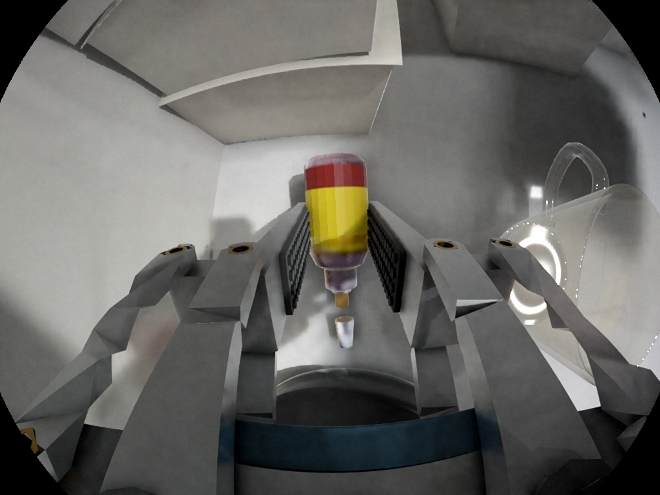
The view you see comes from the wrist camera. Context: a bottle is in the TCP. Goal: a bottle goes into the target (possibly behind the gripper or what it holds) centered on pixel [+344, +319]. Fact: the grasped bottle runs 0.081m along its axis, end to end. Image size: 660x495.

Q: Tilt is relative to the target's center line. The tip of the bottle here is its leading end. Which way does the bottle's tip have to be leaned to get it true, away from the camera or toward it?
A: Toward
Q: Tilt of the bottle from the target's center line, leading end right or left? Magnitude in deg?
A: 1° left
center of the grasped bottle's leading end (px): [342, 305]
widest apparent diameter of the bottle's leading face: 13 px
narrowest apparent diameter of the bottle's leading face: 5 px
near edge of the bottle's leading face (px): [342, 307]
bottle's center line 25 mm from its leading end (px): [340, 262]
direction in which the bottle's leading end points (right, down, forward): [0.05, 0.99, 0.15]
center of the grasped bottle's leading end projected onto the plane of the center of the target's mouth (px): [342, 318]
